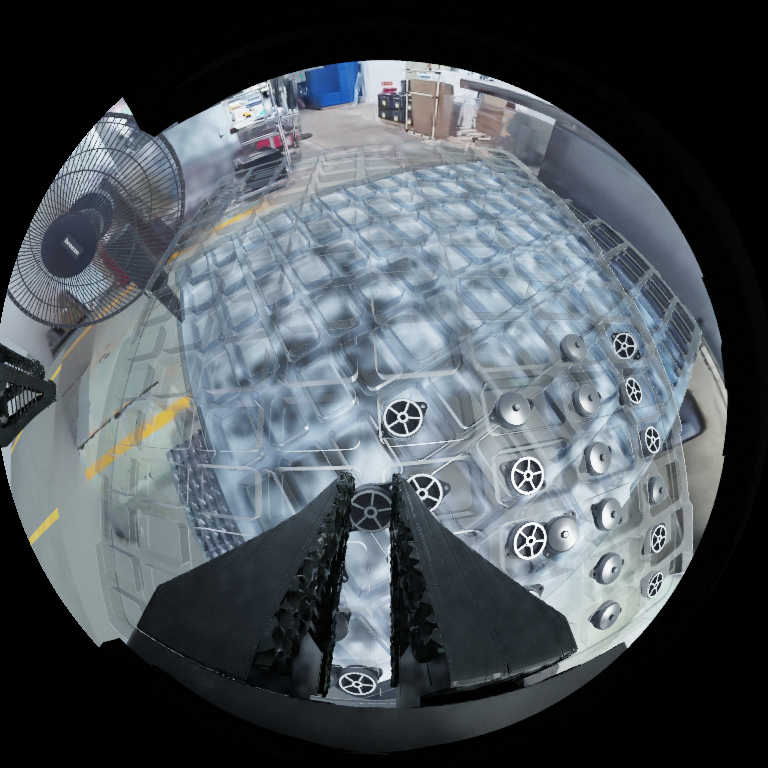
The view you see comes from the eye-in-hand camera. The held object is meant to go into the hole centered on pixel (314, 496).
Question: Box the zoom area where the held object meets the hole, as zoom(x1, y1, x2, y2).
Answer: zoom(160, 300, 530, 670)
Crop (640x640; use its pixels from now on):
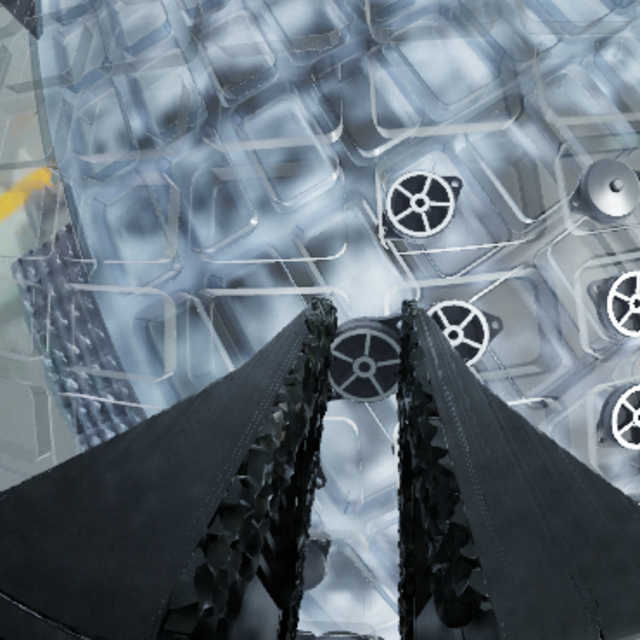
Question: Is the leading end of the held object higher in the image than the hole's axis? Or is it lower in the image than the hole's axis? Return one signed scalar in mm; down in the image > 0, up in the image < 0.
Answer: 2.5
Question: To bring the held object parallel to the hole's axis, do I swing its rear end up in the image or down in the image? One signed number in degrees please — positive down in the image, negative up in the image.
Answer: -18
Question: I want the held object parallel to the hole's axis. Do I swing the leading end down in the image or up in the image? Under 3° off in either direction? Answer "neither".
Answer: Down
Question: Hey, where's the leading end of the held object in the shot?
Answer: (366, 356)
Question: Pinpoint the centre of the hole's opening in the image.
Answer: (266, 339)
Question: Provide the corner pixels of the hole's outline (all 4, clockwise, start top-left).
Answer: (189, 286), (349, 283), (355, 392), (190, 388)
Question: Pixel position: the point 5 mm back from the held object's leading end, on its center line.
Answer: (365, 364)
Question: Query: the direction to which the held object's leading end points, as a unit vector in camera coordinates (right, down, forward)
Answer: [0.01, 0.08, 1.00]
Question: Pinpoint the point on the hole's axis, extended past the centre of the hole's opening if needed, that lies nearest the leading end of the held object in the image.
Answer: (260, 340)
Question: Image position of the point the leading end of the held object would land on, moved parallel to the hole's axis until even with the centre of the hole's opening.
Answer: (368, 354)
